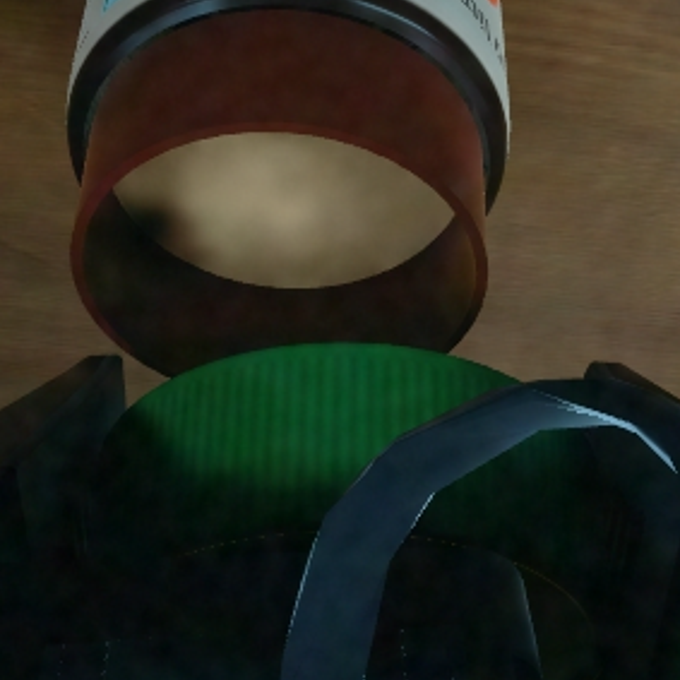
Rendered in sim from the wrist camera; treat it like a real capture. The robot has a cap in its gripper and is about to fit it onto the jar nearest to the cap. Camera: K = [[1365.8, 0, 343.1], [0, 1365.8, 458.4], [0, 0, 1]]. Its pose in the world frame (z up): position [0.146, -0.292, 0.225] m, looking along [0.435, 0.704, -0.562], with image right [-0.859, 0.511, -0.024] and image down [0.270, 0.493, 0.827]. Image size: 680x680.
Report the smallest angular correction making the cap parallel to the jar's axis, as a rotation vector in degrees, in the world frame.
[1, 0, 0]
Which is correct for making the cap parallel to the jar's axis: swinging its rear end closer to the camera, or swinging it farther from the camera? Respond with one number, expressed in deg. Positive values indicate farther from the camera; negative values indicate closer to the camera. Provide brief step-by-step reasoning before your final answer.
Leading end at [347, 495]
10 mm back along its center line: [346, 559]
If it were straight, that would be at [345, 559]
The difference has a component of 0.6 px farther from the camera
At about 3.8 px/mm, that's 0.6 / 3.8 = 0.2 mm
Its rear end leans asin(0.2 / 10) = 1° that way, so its leading end points closer to the camera
=> -1
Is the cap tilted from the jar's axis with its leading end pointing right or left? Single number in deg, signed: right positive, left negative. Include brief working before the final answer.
Leading end at [347, 495]
10 mm back along its center line: [346, 559]
If it were straight, that would be at [345, 559]
The difference has a component of 0.7 px right
At about 7.57 px/mm, that's 0.7 / 7.57 = 0.1 mm
Its rear end leans asin(0.1 / 10) = 1° that way, so its leading end points left
=> -1
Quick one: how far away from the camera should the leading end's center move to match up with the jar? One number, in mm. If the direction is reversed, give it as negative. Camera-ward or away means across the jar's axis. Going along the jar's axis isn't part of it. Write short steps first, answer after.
Leading end at [347, 495], jar at [279, 280]
Gap along the axis ≈ 29.3 mm
Pushed straight on, it lands at [351, 328]
Its miss has a component of 44.6 px farther from the camera
Scale that way ≈ 4.51 px/mm
Offset = 44.6 / 4.51 = 9.9 mm
=> -9.9
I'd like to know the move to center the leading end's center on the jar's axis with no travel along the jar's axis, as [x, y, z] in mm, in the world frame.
[3.6, -14.2, 0.0]
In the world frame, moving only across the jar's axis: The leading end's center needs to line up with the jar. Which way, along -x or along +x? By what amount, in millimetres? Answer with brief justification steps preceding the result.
Move right ≈ -10.8 mm, along [-0.83, 0.55, 0.00]
Move farther from the camera ≈ -9.9 mm, along [0.55, 0.83, 0.00]
x: -10.8 × -0.83 + -9.9 × 0.55 = 3.5 mm
=> +x, 3.5 mm
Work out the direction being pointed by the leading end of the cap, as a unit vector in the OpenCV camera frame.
[0.02, -0.84, 0.55]
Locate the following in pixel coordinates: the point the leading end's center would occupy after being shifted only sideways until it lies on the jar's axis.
[267, 450]
